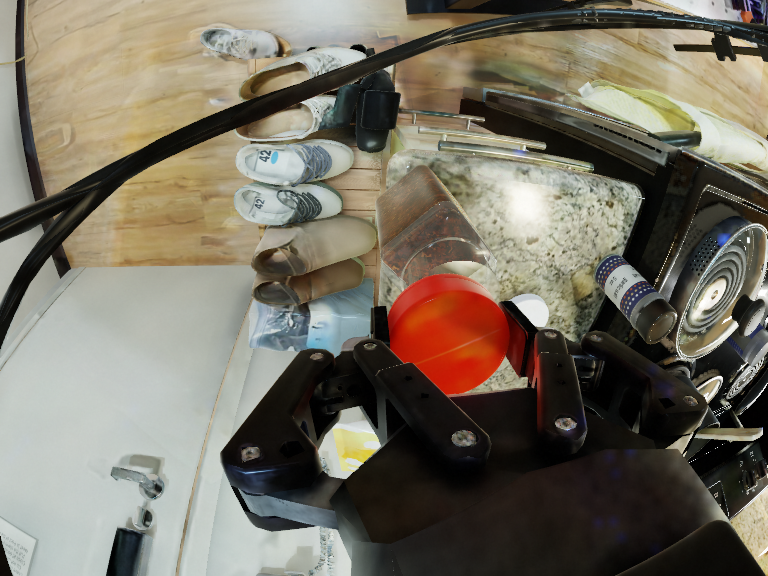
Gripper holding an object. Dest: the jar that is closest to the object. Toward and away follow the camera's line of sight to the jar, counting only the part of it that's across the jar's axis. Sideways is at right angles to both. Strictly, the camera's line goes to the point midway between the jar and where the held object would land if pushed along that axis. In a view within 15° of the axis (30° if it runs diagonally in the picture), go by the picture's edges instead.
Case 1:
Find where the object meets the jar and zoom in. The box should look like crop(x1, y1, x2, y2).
crop(310, 190, 550, 430)
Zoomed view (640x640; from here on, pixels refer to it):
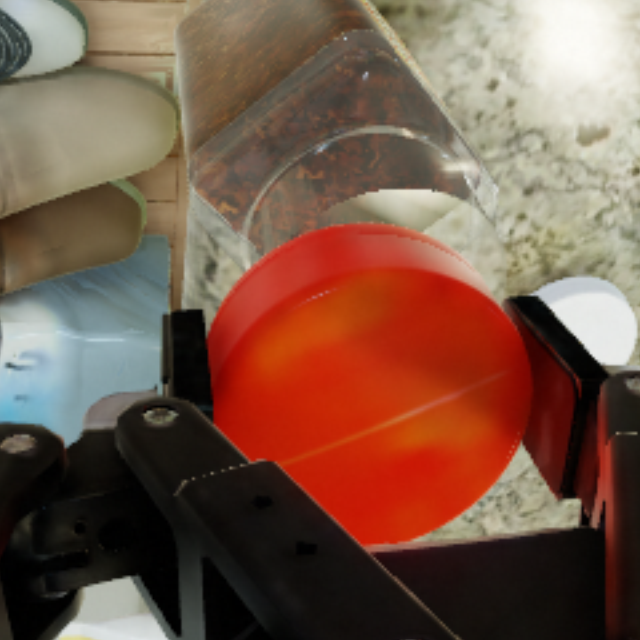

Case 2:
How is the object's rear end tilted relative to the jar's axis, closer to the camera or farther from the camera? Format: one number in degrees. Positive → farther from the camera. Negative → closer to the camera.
-13

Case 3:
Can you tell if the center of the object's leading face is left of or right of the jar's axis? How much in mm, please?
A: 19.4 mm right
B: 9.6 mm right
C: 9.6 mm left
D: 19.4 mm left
C

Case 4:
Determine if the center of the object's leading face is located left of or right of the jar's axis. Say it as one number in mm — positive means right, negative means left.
-9.6

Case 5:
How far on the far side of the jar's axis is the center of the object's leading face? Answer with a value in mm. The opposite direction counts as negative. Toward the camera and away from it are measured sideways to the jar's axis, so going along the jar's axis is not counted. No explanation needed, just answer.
+0.3

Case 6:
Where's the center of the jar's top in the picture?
[386, 298]

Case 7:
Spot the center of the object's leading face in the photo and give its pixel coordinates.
[354, 363]

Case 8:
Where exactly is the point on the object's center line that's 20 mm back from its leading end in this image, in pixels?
[376, 419]

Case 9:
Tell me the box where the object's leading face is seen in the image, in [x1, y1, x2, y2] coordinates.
[203, 222, 498, 486]

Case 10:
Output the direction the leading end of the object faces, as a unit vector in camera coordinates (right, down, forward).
[-0.03, -0.37, 0.93]

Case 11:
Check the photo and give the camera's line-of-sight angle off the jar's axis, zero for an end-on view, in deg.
40 degrees

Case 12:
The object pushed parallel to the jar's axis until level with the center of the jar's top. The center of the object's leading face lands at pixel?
[340, 316]
